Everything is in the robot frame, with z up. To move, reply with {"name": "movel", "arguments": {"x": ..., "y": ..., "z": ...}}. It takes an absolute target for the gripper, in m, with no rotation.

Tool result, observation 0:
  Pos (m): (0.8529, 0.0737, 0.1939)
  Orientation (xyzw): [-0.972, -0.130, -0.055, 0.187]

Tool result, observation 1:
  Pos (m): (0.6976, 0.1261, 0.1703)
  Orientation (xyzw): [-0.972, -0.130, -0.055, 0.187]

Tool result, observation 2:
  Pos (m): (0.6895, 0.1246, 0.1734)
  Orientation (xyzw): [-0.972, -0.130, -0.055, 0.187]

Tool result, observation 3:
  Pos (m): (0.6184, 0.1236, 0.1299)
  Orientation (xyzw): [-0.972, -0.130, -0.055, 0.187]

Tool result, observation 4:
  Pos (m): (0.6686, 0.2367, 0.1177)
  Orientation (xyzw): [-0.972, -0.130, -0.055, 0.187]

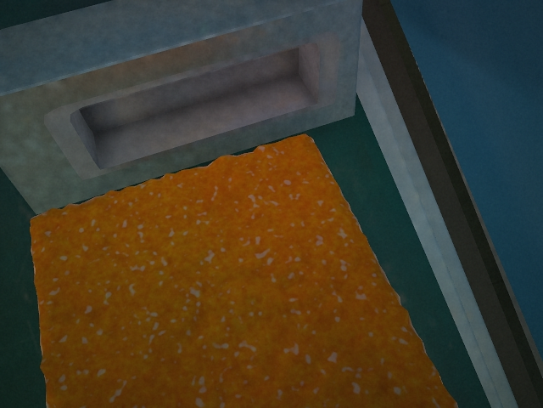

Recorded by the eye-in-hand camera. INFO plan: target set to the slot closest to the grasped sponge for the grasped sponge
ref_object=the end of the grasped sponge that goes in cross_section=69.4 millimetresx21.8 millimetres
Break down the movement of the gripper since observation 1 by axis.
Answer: (-0.0290, 0.1106, -0.0526)
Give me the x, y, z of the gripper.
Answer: (0.6686, 0.2367, 0.1177)
